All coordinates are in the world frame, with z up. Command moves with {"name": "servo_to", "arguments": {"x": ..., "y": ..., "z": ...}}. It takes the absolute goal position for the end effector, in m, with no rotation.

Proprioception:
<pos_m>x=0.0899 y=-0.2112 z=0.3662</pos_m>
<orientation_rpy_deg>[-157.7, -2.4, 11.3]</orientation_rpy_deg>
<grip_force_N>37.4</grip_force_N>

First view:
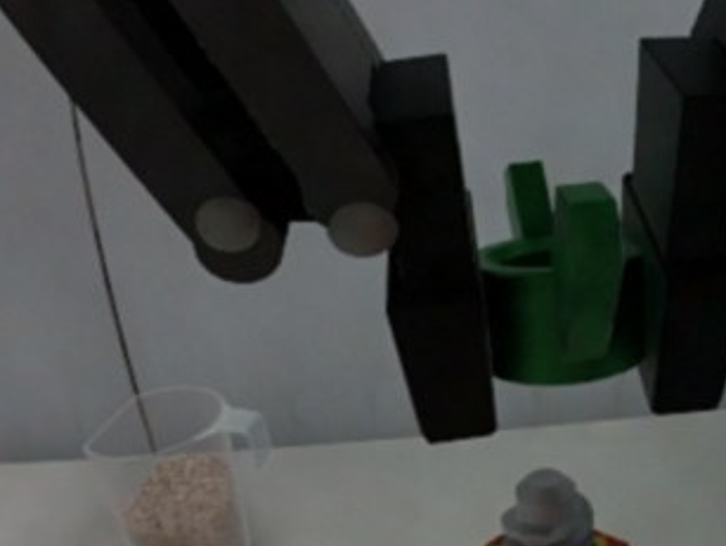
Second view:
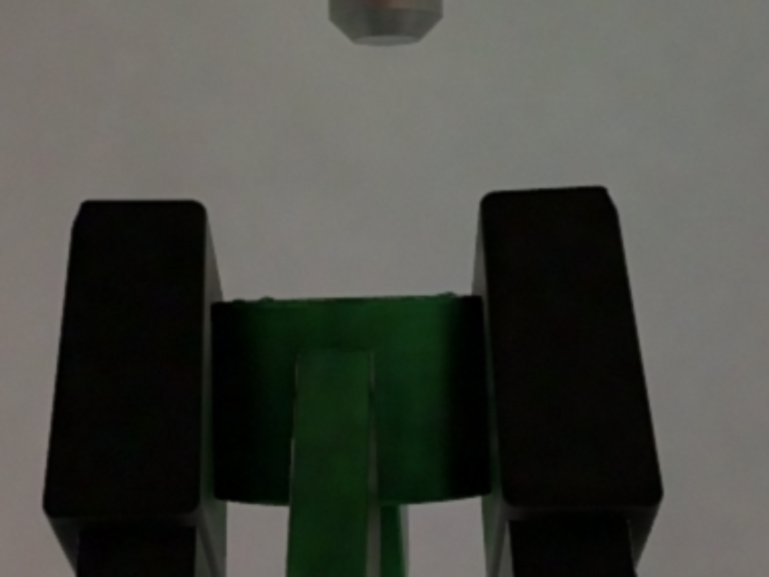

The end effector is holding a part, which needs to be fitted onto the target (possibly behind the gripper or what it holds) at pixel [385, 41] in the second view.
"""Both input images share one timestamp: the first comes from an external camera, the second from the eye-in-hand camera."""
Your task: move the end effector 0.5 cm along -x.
{"name": "servo_to", "arguments": {"x": 0.0849, "y": -0.2112, "z": 0.3662}}

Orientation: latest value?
[-157.7, -2.4, 11.3]
